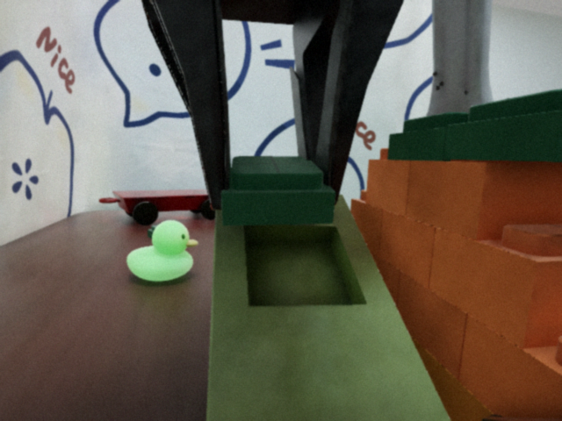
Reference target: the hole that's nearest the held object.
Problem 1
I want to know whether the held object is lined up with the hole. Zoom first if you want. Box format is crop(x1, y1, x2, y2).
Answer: crop(100, 80, 400, 380)
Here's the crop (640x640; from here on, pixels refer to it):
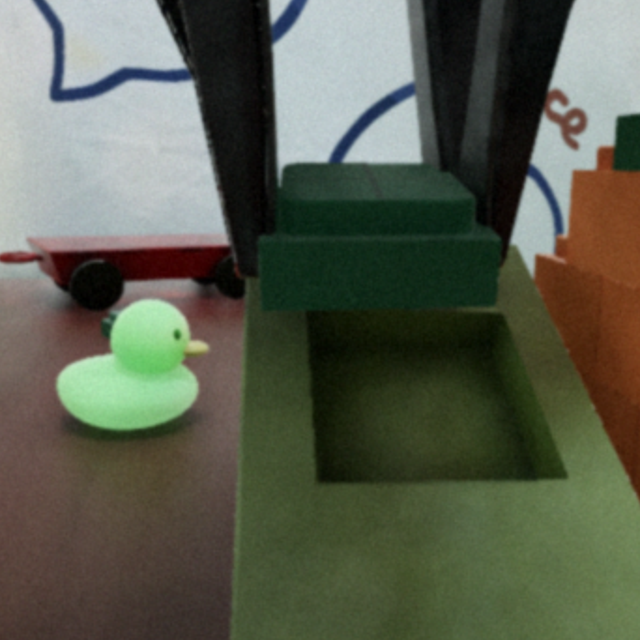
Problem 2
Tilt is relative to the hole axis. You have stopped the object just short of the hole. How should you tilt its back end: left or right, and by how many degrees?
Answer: Right, 10°
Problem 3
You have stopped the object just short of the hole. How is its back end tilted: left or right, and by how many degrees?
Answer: Left, 10°
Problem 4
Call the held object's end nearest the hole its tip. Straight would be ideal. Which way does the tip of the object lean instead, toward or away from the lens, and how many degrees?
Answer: Toward the lens, 16°
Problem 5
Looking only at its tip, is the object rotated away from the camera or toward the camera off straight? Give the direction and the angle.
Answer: Toward the camera, 16°
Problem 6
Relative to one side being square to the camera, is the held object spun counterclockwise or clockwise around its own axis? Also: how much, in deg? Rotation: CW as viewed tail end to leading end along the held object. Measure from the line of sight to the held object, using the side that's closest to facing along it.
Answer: counterclockwise, 6°
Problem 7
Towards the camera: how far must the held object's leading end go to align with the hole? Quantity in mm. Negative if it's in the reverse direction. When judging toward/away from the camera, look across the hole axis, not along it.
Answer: 9.5
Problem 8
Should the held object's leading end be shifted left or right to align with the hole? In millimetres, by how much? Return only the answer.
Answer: right, 12.0 mm
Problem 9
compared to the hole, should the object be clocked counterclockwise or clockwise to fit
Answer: counterclockwise
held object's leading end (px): [369, 269]
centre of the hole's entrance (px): [425, 384]
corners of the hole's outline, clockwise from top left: [305, 306], [503, 313], [569, 479], [316, 483]
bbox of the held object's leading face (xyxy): [260, 239, 497, 311]
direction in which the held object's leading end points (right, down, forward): [-0.03, 0.94, 0.34]
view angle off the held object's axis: 71°
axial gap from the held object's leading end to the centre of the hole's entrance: 11.7 mm
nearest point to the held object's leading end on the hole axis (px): [440, 327]
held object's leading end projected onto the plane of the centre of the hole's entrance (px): [359, 326]
